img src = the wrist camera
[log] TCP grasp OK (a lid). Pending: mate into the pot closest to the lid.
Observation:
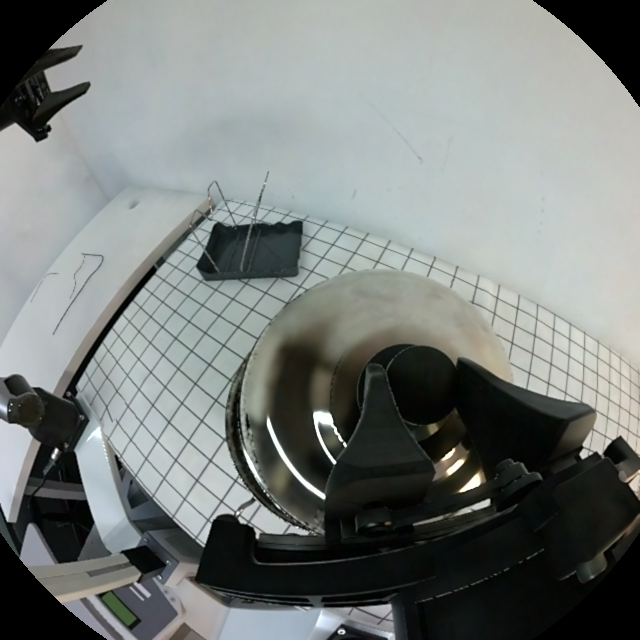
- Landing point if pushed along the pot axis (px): (378, 414)
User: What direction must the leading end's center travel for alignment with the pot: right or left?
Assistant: Left
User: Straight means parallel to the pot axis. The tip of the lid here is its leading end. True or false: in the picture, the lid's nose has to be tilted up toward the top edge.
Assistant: False
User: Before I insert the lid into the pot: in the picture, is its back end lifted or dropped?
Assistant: Dropped
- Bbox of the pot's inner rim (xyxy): [227, 307, 461, 534]
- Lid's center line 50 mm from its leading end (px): (408, 394)
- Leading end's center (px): (387, 403)
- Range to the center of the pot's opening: 23.9 cm
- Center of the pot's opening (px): (345, 413)
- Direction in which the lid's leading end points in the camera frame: [0.02, 0.39, 0.92]
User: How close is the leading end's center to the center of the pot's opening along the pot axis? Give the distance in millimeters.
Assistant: Can't tell exactly when looking along the axis: about 30 to 55 mm. A side view would settle it.
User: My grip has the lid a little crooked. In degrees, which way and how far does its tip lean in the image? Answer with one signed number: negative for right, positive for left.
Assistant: 4°
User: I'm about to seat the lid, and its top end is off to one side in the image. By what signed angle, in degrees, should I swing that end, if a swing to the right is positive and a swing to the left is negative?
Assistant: -4°
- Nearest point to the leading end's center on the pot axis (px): (345, 401)
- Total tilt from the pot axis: 8°
